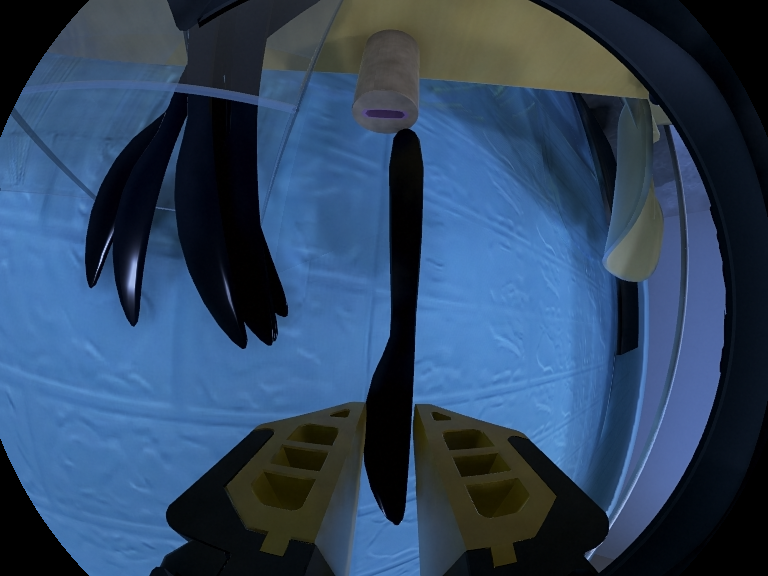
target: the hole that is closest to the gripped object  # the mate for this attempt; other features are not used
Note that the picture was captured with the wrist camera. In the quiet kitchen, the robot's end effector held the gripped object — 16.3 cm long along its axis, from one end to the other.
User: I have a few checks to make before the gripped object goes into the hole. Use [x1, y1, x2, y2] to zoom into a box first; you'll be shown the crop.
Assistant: [340, 80, 530, 270]
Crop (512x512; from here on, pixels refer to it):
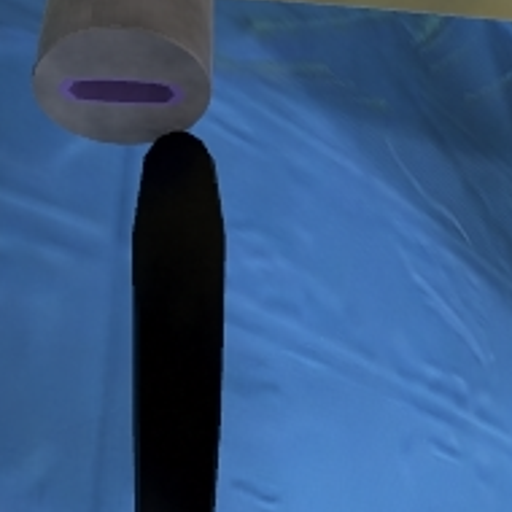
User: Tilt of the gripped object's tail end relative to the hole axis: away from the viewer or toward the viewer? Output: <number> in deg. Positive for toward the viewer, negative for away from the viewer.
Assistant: 1
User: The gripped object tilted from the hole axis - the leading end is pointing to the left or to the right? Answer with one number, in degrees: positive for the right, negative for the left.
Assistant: 0
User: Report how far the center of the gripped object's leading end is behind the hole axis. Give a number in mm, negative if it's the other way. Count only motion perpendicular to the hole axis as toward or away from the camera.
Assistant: 8.6
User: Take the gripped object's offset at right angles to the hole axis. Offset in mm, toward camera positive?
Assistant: -8.6 mm
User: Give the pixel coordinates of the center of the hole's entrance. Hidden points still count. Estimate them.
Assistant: (121, 91)
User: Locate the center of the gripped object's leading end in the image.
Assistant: (180, 135)
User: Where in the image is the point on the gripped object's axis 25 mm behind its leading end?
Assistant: (175, 261)
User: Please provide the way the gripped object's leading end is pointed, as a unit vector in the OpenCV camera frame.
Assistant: [0.06, -0.99, 0.16]
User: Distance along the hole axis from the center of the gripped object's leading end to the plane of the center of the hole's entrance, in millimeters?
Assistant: 1.2 mm
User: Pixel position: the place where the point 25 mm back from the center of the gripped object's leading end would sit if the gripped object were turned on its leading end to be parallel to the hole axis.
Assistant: (174, 263)
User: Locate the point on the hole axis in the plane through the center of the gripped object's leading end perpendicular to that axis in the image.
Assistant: (120, 97)
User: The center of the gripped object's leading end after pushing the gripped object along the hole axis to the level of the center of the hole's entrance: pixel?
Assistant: (180, 130)
